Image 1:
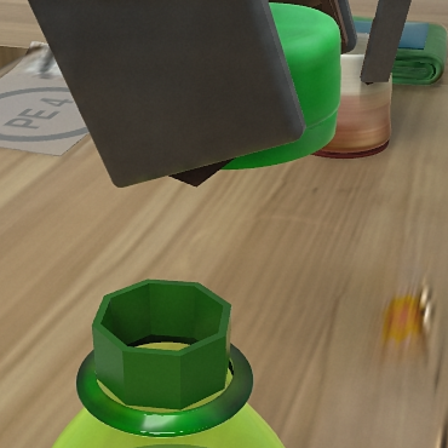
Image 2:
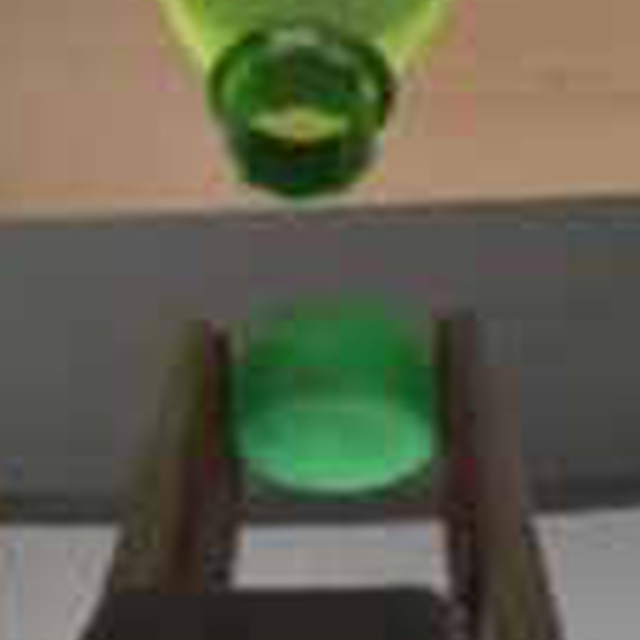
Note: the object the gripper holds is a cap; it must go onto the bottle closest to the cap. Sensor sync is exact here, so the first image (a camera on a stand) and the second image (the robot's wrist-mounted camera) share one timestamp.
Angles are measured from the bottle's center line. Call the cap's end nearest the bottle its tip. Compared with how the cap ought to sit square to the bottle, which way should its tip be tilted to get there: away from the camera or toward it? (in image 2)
Toward it

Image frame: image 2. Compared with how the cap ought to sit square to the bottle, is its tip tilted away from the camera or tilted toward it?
Away from the camera

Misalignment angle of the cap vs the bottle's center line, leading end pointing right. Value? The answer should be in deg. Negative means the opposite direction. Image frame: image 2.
1.0

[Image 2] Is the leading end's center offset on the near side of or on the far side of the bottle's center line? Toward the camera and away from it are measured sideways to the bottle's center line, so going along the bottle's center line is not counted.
far side

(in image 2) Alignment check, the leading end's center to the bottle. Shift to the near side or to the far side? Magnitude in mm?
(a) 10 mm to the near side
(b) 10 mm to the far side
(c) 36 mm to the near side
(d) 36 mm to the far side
a
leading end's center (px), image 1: (237, 131)
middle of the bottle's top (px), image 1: (162, 314)
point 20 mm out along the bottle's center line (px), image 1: (160, 208)
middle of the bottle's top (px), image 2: (299, 154)
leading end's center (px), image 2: (335, 360)
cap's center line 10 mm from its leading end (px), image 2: (334, 417)
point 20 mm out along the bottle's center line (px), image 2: (298, 254)
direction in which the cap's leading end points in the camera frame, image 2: [-0.02, -0.73, 0.69]
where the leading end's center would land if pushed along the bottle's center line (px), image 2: (333, 195)
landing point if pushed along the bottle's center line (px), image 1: (231, 310)
